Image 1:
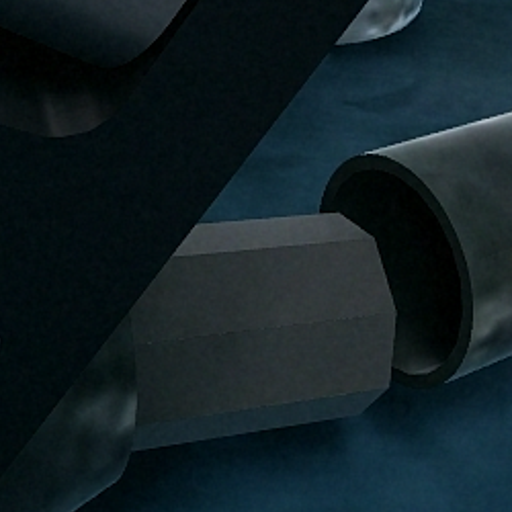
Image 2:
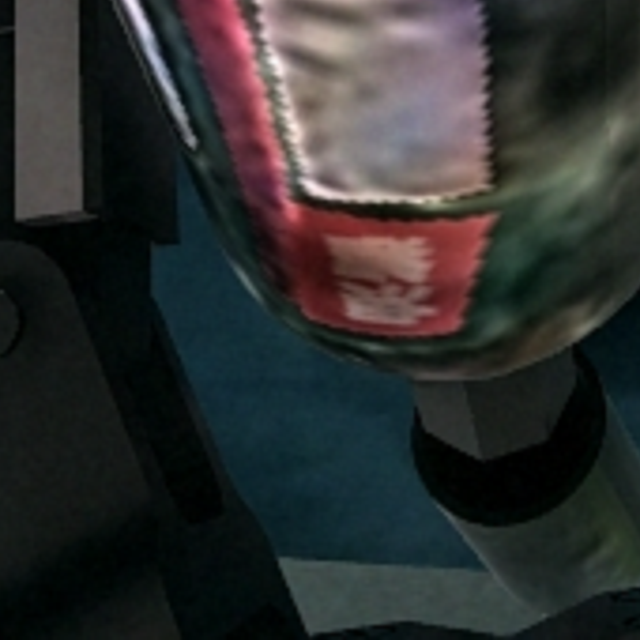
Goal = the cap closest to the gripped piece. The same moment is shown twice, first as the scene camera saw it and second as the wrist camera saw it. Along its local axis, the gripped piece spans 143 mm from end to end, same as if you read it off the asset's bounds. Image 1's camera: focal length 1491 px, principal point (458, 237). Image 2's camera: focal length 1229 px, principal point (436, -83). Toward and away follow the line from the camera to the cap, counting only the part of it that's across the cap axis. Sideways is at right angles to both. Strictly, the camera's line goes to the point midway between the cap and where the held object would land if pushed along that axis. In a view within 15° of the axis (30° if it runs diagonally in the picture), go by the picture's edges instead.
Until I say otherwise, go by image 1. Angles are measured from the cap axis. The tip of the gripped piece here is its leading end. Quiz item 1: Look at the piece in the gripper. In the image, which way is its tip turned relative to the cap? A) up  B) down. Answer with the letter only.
B

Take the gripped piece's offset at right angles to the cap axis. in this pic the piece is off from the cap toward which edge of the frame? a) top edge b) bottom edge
b

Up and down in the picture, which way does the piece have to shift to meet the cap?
Up

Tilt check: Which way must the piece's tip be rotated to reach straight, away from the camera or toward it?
The tip must be rotated 7° away from the camera.

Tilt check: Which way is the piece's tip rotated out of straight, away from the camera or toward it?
The tip is rotated 7° toward the camera.

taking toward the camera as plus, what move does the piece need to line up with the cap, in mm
+2.3 mm

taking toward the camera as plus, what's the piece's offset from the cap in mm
-2.3 mm

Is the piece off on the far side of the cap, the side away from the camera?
Yes
